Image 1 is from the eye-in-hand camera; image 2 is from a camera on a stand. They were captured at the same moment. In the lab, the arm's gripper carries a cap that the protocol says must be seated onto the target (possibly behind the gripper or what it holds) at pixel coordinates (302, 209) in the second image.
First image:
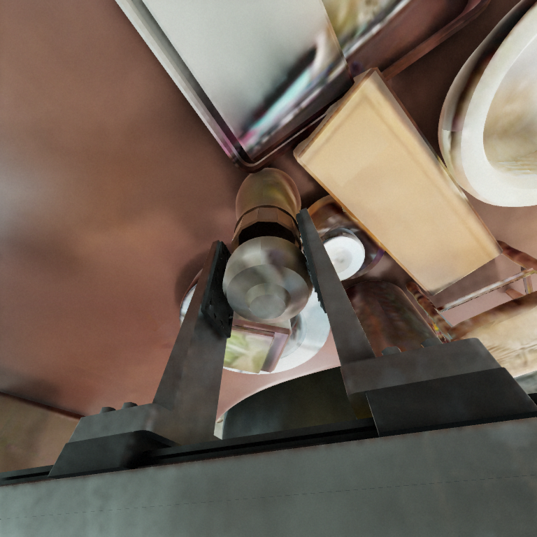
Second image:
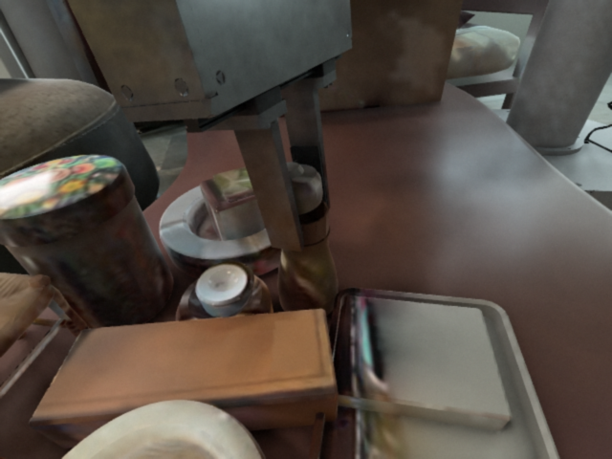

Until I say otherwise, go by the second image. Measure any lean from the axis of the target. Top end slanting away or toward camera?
away
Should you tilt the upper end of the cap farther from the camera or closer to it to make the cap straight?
closer
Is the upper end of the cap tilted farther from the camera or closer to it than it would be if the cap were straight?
farther
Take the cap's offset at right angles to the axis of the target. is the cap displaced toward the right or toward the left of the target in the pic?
toward the left
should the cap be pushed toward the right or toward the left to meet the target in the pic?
toward the right
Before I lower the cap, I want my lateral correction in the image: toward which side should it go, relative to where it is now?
The right.
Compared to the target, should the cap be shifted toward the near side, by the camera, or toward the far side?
Toward the near side, 6 mm.
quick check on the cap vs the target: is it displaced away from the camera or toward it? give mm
away from the camera, 6 mm
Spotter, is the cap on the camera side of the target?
No
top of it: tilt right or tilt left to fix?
right
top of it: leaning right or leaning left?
left
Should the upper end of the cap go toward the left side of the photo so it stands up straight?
No
